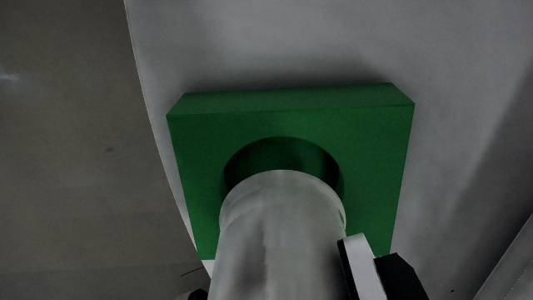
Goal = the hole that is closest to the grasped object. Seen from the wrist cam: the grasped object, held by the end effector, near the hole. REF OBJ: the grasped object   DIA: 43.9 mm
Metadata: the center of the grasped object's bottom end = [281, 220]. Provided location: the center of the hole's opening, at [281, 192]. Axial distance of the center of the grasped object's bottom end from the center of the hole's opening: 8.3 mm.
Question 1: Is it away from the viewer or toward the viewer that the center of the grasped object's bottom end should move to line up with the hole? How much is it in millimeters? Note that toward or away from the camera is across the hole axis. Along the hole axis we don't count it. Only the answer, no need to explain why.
Toward, 6.2 mm
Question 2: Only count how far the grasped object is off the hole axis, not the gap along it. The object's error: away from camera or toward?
Away from the camera.
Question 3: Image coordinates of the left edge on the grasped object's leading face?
[220, 220]
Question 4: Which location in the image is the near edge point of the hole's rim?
[280, 136]
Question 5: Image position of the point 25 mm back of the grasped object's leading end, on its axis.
[283, 279]
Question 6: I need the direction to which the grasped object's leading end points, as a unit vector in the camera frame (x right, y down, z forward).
[0.03, -0.48, 0.87]
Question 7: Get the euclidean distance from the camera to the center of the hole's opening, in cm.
11.7 cm
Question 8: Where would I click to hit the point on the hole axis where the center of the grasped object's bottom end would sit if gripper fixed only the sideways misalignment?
[281, 206]
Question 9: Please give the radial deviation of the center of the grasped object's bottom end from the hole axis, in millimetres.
6.2 mm
